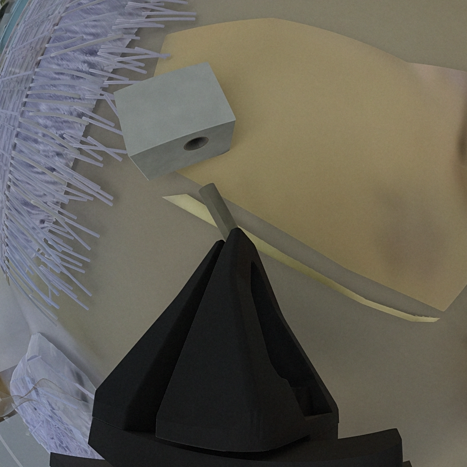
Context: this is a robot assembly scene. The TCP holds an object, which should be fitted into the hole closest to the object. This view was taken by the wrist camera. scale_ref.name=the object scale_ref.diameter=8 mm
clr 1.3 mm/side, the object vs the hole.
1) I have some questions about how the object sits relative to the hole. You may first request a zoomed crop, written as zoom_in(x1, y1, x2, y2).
zoom_in(130, 120, 270, 260)
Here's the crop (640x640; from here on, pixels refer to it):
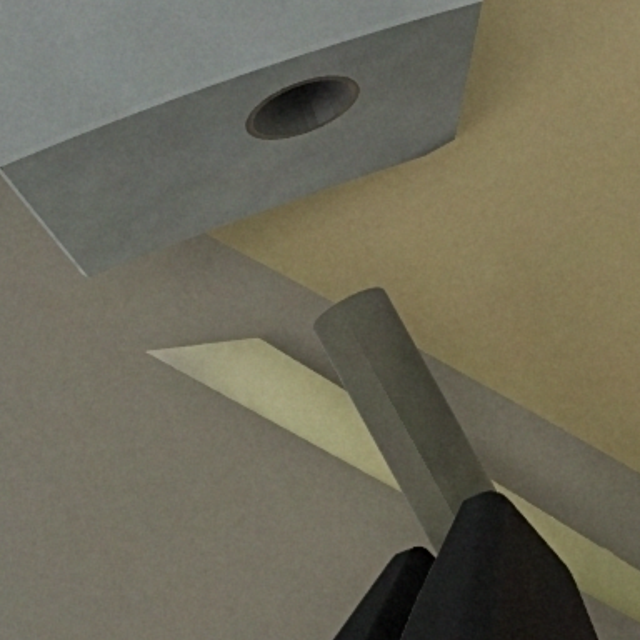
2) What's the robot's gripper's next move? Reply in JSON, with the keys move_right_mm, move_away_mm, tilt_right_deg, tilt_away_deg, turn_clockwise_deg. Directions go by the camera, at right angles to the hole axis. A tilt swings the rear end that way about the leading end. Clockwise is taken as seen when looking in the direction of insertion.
{"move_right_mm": 2.9, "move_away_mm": -1.6, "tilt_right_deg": -8, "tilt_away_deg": -2, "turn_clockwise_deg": 0}
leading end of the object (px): (347, 306)
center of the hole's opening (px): (302, 108)
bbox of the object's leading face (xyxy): [311, 285, 383, 328]
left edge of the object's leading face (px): (311, 326)
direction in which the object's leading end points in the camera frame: [-0.49, -0.87, 0.01]
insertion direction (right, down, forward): [-0.36, -0.93, 0.04]
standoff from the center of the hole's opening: 21.0 mm
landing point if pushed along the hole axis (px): (278, 125)
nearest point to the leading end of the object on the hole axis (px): (373, 292)
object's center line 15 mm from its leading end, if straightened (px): (401, 448)
